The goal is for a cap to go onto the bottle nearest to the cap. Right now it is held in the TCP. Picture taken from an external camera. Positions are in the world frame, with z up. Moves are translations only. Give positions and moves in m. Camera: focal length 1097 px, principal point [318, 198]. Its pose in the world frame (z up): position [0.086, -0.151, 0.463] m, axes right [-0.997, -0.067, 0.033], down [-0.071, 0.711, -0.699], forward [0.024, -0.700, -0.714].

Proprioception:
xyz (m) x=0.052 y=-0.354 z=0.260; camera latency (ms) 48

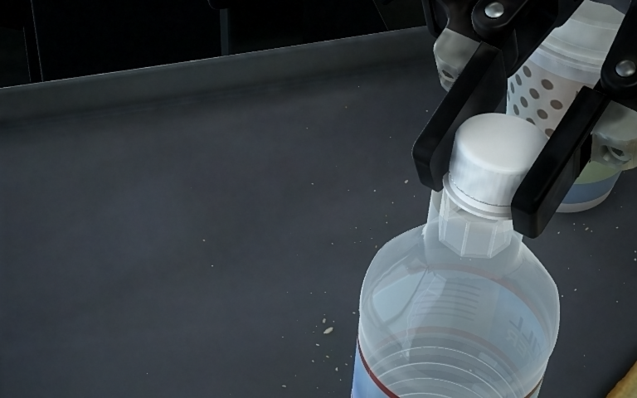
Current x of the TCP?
0.052
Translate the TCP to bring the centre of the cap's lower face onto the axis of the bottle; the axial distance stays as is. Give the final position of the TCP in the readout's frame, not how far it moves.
x=0.054 y=-0.357 z=0.260
